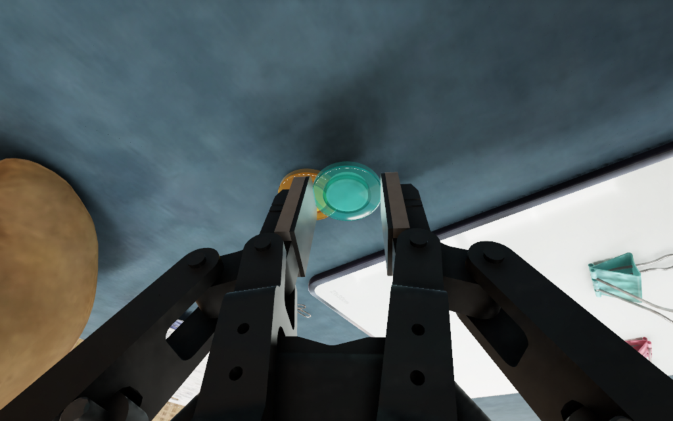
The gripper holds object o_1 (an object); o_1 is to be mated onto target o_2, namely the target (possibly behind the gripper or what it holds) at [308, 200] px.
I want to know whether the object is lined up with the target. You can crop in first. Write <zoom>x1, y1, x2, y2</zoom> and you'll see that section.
<zoom>230, 40, 500, 310</zoom>
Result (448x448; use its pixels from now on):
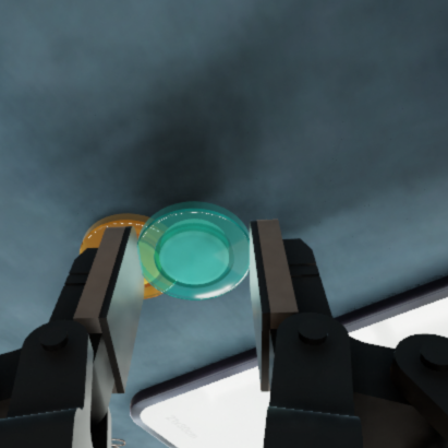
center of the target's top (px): (130, 266)
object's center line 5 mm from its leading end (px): (194, 258)
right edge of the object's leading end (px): (250, 252)
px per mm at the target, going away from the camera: 2.5
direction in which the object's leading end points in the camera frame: [0.05, -0.68, 0.73]
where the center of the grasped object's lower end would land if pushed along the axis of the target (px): (194, 236)
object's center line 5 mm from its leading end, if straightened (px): (194, 258)
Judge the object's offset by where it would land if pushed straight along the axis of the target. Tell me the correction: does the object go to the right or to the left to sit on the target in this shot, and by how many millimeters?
To the left, 17.1 millimeters
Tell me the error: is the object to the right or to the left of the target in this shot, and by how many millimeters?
To the right, 17.1 millimeters
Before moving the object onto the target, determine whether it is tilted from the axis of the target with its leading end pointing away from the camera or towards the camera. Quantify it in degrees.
away, 1 degree
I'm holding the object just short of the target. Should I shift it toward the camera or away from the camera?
I should shift it away from the camera.
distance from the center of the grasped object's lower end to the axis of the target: 21.7 mm
